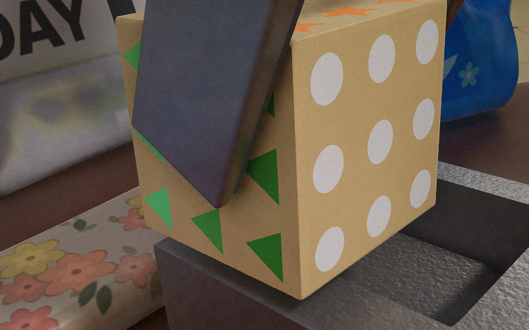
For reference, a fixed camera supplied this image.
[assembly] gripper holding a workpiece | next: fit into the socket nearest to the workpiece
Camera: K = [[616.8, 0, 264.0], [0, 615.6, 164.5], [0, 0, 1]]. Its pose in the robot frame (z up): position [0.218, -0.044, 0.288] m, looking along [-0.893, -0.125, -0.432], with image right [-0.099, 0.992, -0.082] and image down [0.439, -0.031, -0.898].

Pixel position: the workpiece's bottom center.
(290, 216)
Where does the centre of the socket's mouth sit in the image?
(407, 226)
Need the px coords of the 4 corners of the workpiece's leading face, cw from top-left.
(144, 226), (282, 161), (436, 207), (303, 304)
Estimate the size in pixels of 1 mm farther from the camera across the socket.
2.0
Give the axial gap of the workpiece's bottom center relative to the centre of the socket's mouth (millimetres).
7 mm
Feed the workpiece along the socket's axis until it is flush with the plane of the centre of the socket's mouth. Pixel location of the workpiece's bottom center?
(292, 239)
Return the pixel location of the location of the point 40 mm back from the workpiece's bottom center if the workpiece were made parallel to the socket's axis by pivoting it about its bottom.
(279, 70)
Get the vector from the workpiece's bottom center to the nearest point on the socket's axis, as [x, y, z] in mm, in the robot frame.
[-5.9, 30.9, 0.0]
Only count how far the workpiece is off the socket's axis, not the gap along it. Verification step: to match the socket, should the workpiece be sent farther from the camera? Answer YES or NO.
YES
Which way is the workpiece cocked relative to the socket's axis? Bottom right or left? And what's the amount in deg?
Left, 1°
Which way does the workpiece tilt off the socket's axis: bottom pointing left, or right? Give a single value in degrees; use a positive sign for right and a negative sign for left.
-1
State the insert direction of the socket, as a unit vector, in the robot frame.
[0.00, 0.00, -1.00]
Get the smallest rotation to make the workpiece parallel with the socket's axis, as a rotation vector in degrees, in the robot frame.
[1, 3, 0]
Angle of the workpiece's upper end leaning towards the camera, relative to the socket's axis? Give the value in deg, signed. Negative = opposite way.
-3
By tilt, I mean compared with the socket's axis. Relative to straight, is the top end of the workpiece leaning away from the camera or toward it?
It leans 3 degrees away from the camera.
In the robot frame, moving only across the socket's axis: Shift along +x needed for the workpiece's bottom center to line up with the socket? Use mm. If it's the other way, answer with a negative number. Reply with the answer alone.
-6
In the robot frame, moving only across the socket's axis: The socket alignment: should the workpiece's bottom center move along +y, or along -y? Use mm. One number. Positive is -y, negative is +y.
-31
